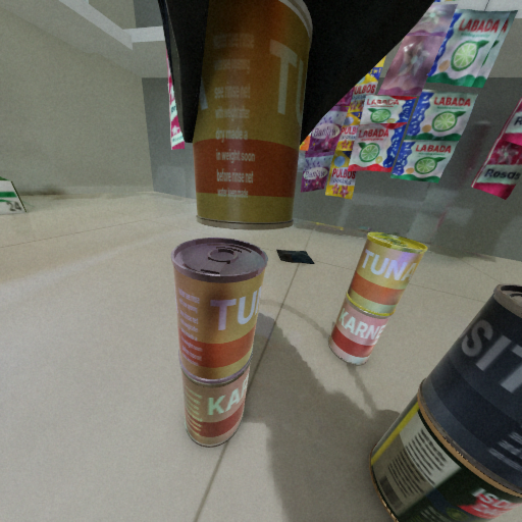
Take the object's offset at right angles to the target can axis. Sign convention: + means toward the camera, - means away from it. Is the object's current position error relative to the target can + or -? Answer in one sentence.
The error is -.

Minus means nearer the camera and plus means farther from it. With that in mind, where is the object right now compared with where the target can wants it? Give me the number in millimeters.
+5.1 mm

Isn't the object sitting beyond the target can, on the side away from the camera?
Yes

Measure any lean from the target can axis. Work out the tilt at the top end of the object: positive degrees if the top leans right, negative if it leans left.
-4°

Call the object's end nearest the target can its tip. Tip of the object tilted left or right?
Right

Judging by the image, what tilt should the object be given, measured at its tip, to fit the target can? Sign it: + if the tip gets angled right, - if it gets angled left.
-4°

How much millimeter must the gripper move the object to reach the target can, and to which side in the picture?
12.2 mm to the left

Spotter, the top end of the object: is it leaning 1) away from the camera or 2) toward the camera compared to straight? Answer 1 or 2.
1

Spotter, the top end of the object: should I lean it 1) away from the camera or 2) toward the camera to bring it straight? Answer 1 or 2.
2
